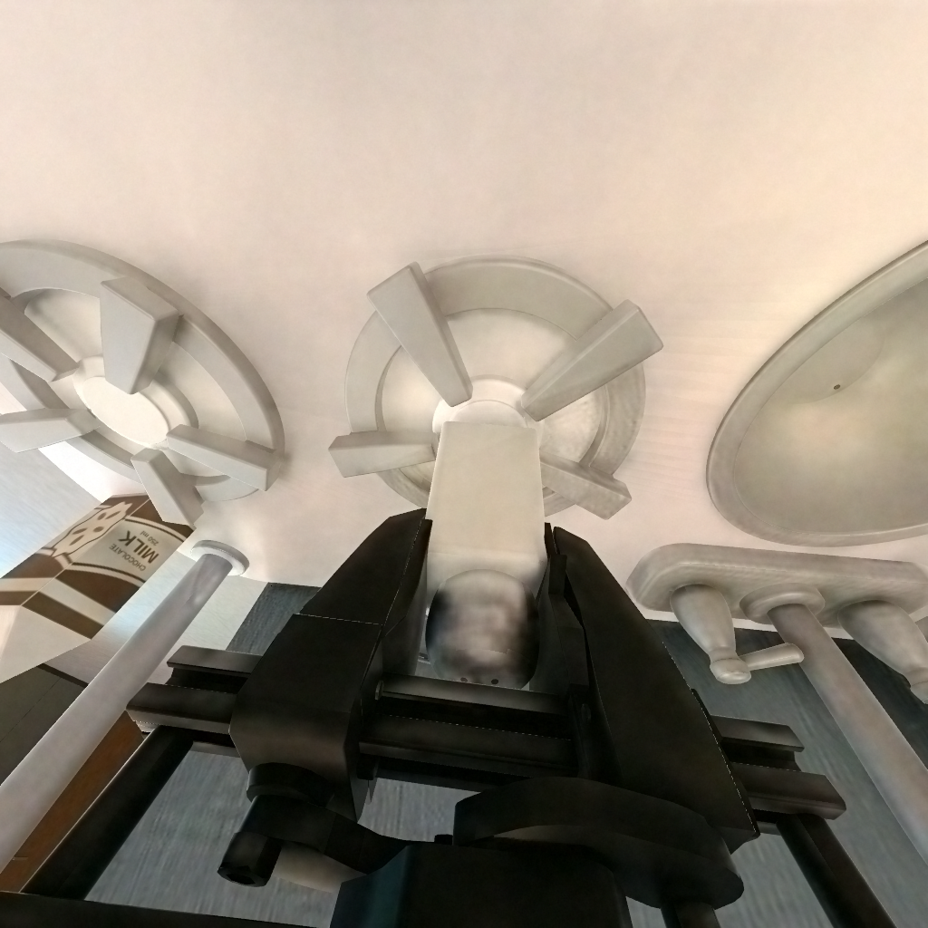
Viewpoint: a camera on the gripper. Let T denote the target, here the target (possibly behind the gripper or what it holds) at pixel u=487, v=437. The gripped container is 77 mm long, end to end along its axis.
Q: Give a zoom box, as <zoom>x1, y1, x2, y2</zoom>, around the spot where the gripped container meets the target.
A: <zoom>330, 380, 800, 850</zoom>
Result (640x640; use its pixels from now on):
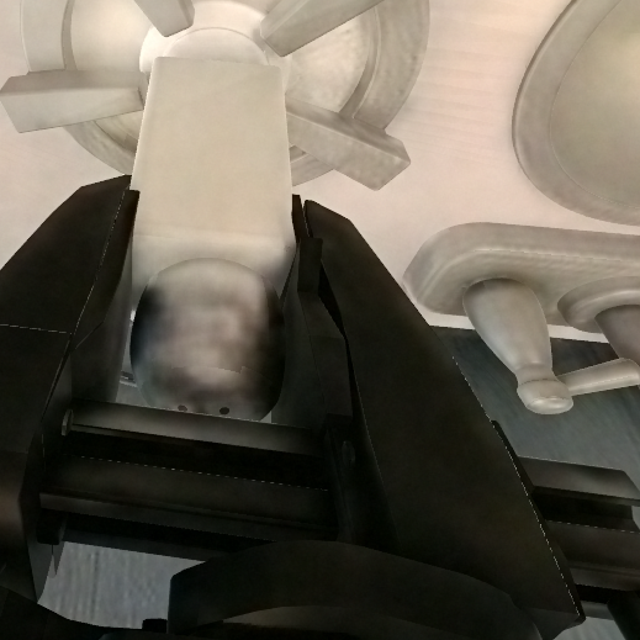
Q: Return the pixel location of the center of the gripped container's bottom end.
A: (212, 113)
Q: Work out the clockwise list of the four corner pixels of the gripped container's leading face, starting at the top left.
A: (153, 54), (283, 65), (262, 163), (152, 153)
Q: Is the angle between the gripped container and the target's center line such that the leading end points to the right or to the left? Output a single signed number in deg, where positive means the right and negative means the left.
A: 0
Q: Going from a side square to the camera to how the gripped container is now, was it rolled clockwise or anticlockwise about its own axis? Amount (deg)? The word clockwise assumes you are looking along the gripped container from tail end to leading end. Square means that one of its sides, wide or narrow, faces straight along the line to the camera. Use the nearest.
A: Clockwise, 3°
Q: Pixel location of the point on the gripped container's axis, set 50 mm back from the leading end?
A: (204, 260)
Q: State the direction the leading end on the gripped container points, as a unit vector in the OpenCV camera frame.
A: [0.09, -0.58, 0.81]
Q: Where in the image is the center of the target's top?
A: (214, 79)
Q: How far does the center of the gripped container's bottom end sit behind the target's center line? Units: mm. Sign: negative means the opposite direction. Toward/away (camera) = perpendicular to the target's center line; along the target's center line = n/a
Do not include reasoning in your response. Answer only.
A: -0.6
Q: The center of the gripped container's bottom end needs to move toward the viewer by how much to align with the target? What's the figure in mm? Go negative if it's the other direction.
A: -0.6
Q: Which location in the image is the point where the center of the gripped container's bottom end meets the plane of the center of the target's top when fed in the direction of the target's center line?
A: (214, 77)
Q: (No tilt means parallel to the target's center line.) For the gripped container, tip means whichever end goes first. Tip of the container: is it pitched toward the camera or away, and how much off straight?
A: Away, 4°
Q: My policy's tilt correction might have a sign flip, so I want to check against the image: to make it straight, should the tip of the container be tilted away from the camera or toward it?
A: The tip should be tilted toward the camera.
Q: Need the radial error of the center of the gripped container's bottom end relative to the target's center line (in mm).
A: 0.6 mm
